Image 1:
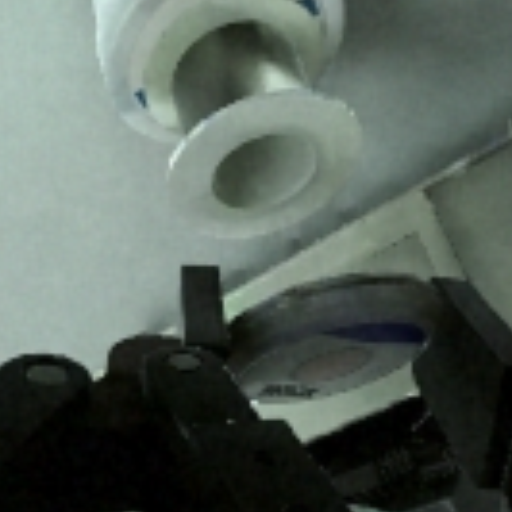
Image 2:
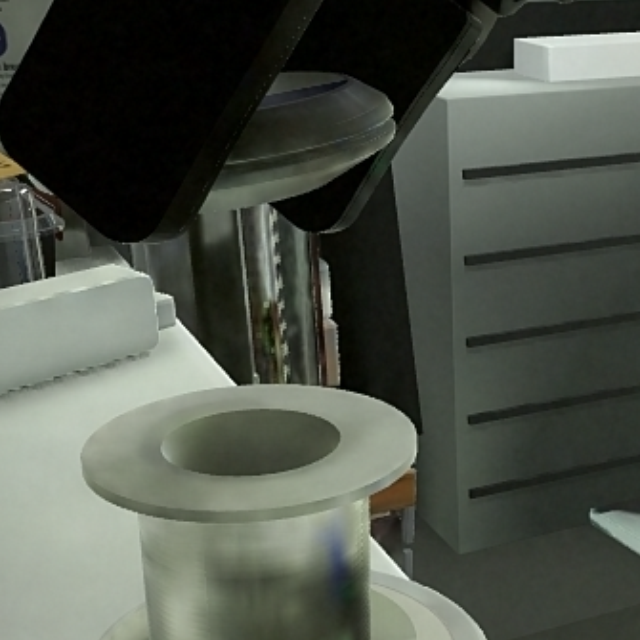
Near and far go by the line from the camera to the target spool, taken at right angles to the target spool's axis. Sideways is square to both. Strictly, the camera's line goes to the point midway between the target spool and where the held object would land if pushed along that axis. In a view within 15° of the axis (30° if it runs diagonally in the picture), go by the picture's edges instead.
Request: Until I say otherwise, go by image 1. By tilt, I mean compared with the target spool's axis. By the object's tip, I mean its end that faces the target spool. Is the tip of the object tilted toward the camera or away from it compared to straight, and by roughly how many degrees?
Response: Toward the camera, 6°
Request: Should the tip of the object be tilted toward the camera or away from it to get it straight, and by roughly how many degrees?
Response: Away from the camera, 6°
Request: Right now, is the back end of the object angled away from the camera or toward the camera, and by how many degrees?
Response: Away from the camera, 6 degrees
